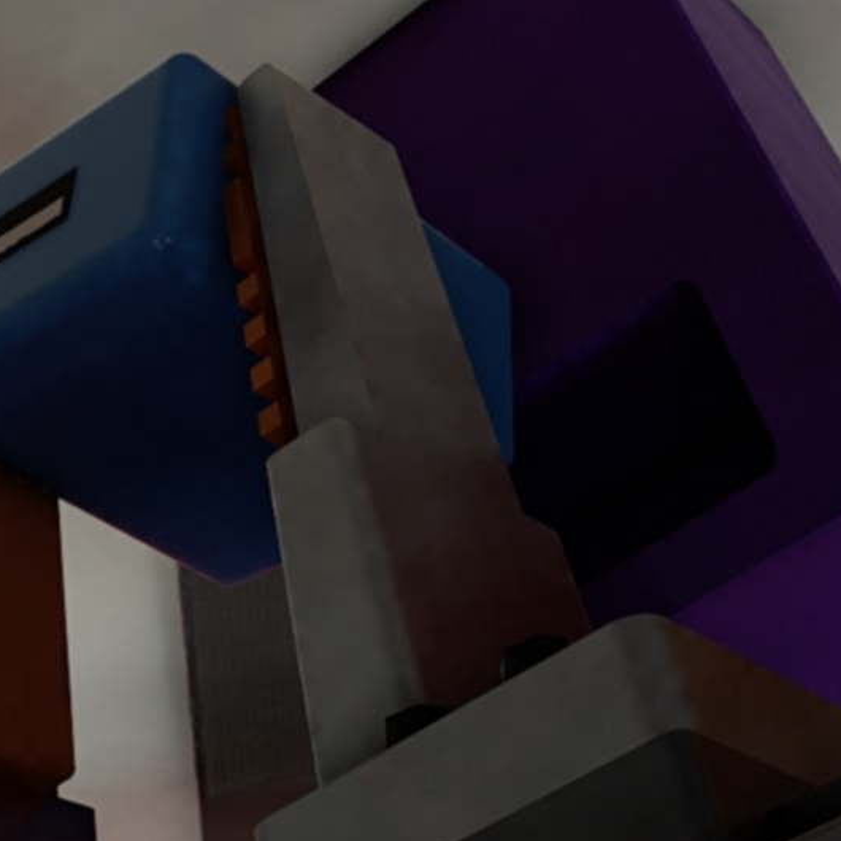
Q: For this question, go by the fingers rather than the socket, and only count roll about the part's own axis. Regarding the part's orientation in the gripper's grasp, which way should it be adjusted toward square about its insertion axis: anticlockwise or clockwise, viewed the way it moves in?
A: Anticlockwise
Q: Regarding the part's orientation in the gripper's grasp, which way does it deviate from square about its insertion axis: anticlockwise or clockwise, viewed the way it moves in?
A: Clockwise
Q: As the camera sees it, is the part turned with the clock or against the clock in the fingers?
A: with
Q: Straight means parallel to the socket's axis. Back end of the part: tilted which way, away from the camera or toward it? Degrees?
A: Away from the camera, 8.3°
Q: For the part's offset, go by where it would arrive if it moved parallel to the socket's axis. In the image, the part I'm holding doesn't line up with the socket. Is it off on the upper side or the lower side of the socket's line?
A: lower
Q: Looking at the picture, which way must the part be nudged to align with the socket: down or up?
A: Up
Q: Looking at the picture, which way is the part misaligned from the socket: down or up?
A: Down
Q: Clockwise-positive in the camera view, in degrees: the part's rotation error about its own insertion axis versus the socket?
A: 14.3°
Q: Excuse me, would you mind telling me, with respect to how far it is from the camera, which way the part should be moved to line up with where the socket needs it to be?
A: Nearer the camera
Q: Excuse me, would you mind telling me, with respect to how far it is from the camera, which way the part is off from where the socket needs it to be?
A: Too far from the camera
